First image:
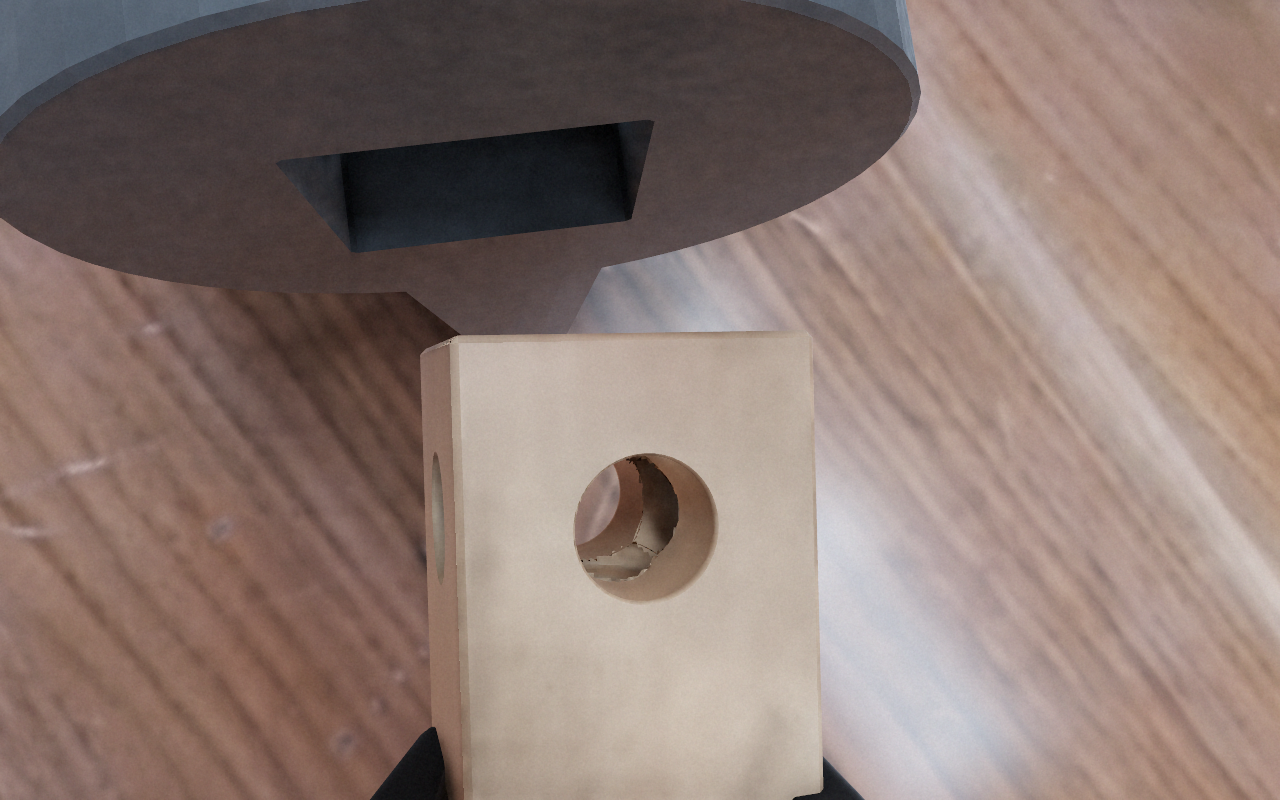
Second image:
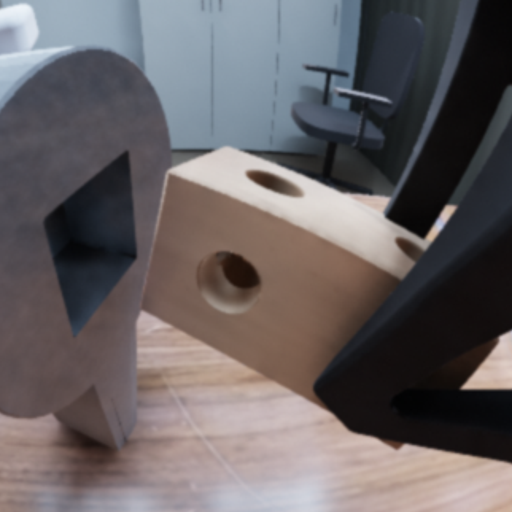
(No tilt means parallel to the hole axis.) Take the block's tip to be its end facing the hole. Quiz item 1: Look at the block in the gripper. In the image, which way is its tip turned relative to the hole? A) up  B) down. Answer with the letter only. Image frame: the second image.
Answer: A
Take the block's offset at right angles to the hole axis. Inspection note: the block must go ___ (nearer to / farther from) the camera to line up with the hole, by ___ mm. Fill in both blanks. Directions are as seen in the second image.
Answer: Nearer to, 4 mm
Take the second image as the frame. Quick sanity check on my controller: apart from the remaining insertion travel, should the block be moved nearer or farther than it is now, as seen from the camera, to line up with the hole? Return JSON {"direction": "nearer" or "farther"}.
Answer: {"direction": "nearer"}
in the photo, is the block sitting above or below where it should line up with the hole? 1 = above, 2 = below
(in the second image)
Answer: 1
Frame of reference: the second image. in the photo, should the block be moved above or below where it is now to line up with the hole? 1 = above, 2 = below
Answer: 2
